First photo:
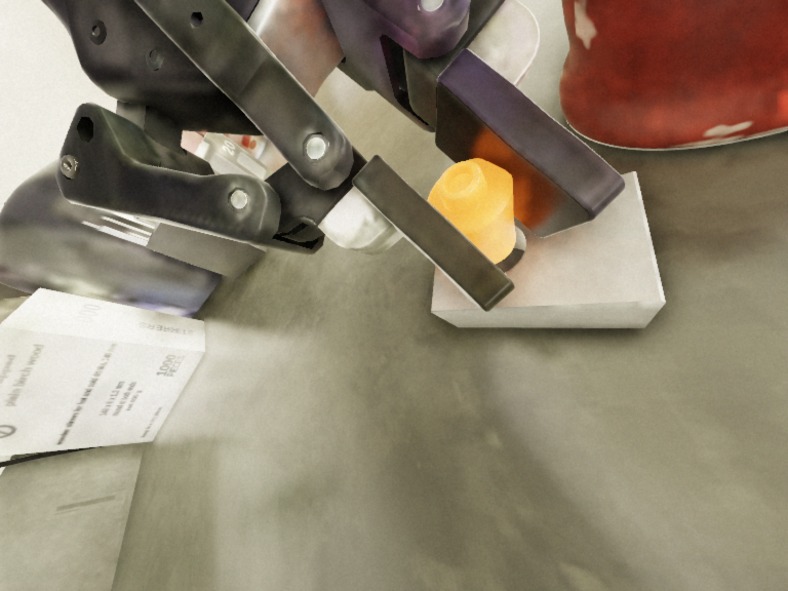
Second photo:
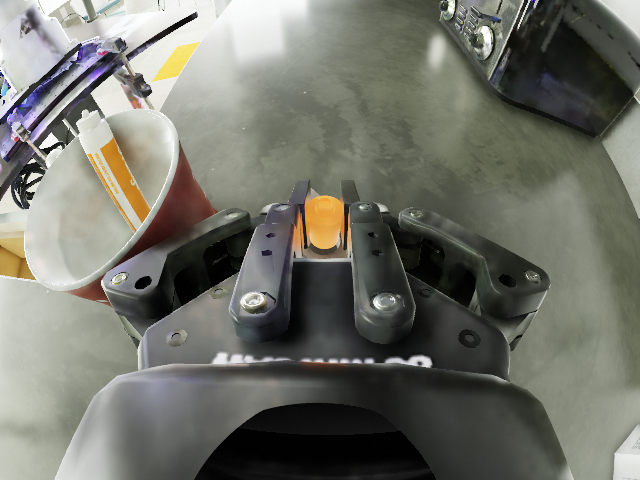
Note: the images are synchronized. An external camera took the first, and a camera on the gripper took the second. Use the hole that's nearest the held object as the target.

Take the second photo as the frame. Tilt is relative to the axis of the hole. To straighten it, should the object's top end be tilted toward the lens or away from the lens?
Toward the lens, 8.0 degrees.
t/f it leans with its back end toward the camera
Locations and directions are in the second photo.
false
